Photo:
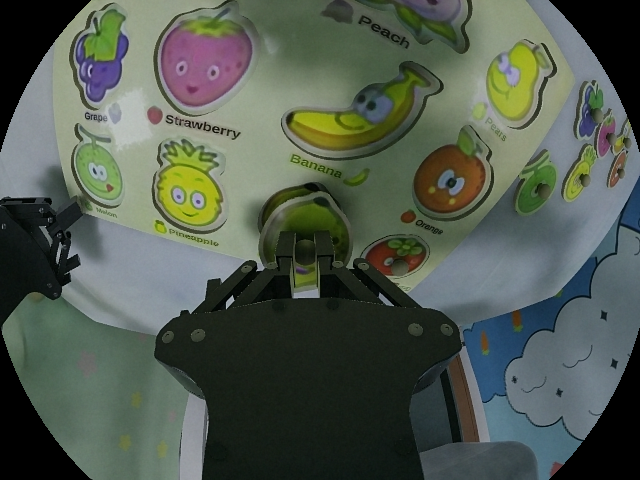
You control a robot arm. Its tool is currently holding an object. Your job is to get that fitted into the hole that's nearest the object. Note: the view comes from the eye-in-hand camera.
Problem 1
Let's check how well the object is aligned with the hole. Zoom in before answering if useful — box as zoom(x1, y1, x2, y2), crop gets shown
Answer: zoom(200, 120, 400, 320)
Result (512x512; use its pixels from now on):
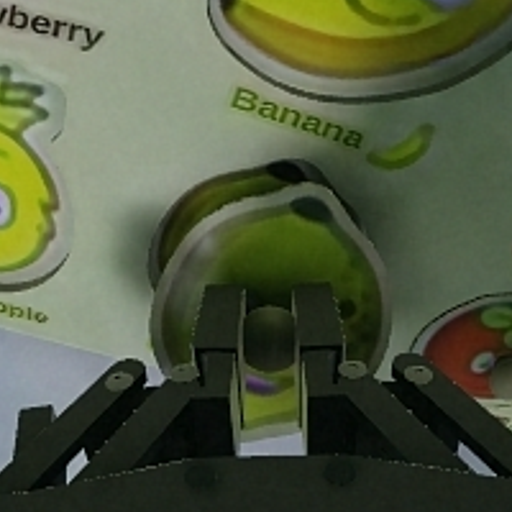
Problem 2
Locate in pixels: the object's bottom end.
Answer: [271, 319]
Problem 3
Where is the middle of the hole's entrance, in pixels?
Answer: [258, 269]
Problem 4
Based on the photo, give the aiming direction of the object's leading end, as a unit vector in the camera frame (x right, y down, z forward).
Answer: [-0.06, -0.33, 0.94]
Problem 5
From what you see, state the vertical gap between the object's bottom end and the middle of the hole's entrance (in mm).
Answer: 16.3 mm
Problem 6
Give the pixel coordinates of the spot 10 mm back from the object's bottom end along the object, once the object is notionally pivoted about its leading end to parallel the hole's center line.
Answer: [271, 356]
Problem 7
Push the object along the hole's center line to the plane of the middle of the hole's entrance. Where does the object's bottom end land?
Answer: [271, 267]
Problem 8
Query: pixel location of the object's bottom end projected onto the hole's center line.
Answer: [257, 321]
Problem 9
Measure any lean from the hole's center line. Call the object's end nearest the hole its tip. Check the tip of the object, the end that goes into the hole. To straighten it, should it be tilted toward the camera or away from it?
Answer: Toward the camera
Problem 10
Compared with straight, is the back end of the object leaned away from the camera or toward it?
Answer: Toward the camera
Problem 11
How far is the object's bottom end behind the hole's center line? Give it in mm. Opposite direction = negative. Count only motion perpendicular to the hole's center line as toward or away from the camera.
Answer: -0.7
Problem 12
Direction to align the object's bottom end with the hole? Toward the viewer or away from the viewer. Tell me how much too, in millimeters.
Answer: away, 0.7 mm
